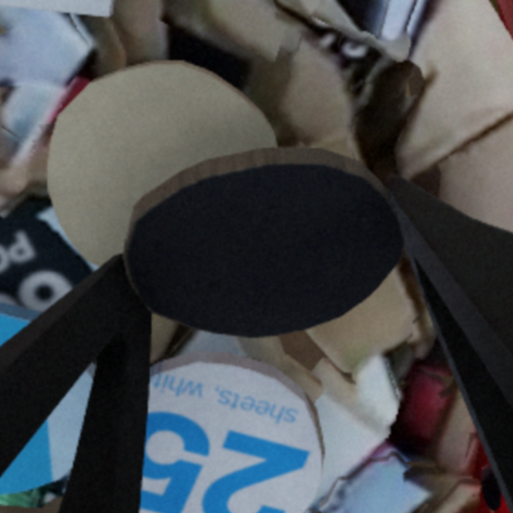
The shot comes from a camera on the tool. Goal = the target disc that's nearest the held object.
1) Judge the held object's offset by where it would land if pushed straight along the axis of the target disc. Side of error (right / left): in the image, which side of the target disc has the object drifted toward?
Right

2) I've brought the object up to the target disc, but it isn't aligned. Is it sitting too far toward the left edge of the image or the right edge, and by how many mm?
The right edge, 24.1 mm

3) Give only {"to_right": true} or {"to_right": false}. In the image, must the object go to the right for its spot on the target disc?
{"to_right": false}

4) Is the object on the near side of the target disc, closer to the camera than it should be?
Yes

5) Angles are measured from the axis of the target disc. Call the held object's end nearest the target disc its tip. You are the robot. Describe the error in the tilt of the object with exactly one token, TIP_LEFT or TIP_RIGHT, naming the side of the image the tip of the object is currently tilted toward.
TIP_LEFT

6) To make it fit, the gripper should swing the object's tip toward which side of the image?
Right

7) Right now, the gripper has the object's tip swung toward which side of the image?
Left

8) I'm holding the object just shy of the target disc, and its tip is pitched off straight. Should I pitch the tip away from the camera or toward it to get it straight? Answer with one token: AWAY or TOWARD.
AWAY

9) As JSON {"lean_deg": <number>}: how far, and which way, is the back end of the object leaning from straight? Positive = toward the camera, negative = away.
{"lean_deg": -20}
